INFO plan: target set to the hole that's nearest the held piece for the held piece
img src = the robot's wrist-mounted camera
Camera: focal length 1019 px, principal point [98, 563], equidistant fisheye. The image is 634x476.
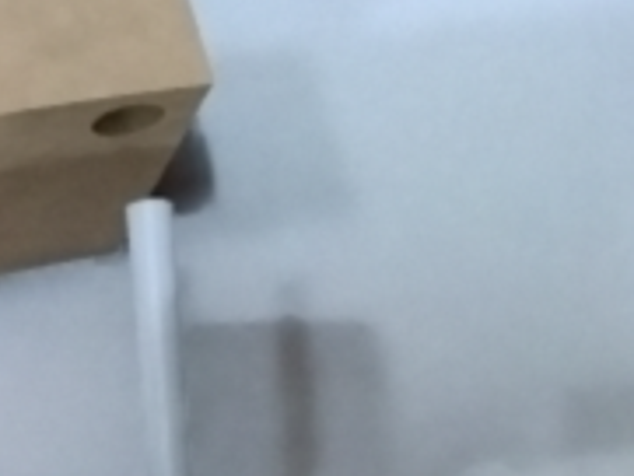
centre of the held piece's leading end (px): [149, 205]
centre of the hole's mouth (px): [127, 120]
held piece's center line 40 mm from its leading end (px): [164, 444]
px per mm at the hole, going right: 6.1
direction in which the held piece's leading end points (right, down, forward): [-0.06, -0.99, -0.10]
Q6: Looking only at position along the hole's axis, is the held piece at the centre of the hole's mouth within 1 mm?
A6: no
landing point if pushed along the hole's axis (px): [130, 134]
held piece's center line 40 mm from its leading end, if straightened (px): [209, 437]
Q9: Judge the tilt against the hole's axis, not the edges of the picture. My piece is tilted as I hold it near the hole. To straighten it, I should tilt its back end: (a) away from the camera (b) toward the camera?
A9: b
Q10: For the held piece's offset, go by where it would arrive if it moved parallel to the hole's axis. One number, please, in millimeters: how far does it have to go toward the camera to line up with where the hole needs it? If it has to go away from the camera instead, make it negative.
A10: +6 mm
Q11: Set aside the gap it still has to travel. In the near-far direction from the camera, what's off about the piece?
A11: It's too far from the camera.
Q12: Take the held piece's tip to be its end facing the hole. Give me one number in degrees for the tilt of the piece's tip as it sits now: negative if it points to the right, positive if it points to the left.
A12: -10.7°
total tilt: 11.2°
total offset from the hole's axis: 6 mm
